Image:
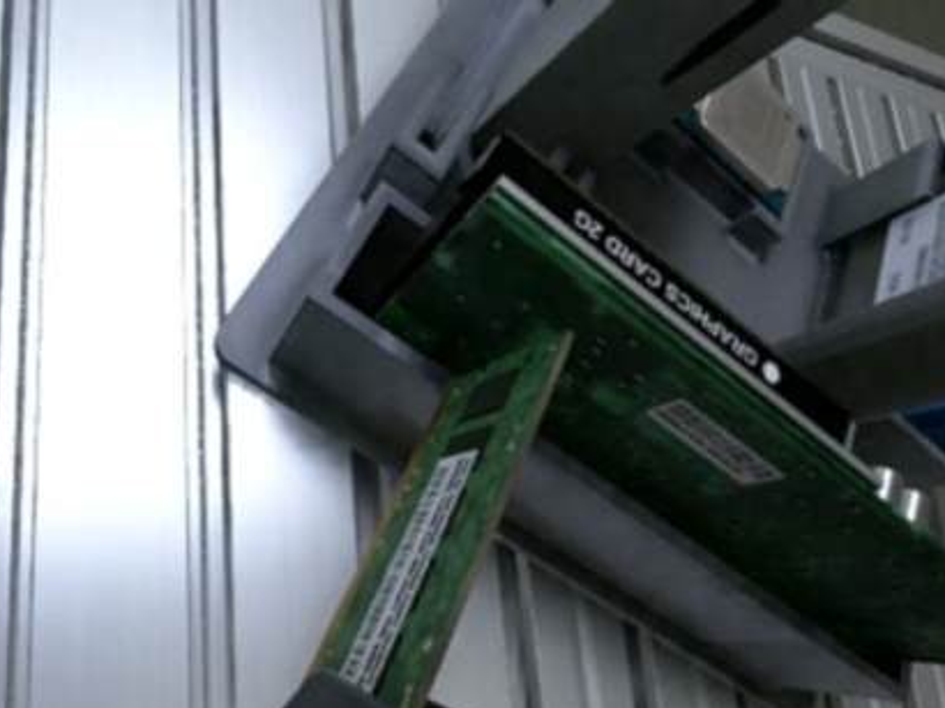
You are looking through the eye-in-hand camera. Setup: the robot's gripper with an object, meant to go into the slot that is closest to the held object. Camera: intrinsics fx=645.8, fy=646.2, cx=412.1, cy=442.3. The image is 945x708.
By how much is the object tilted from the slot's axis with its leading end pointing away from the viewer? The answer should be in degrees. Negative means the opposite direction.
2

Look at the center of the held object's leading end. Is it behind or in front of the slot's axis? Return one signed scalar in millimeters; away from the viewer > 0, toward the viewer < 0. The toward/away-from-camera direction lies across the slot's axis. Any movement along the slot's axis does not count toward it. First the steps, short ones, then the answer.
Leading end at [504, 361], slot at [722, 37]
Gap along the axis ≈ 92.0 mm
Pushed straight in, it lands at [656, 38]
Its miss has a component of 21.9 px away from the viewer
Scale that way ≈ 4.9 px/mm
Offset = 21.9 / 4.9 = 4.5 mm
Answer: 4.5

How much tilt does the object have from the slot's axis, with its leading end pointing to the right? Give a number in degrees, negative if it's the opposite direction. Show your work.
Leading end at [504, 361]
50 mm back along its center line: [376, 641]
If it were straight, that would be at [373, 641]
The difference has a component of 4.4 px to the right
At about 7.27 px/mm, that's 4.4 / 7.27 = 0.6 mm
Its rear end leans asin(0.6 / 50) = 1° that way, so its leading end points to the left
Answer: -1
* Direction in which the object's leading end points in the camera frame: [0.41, -0.82, 0.41]
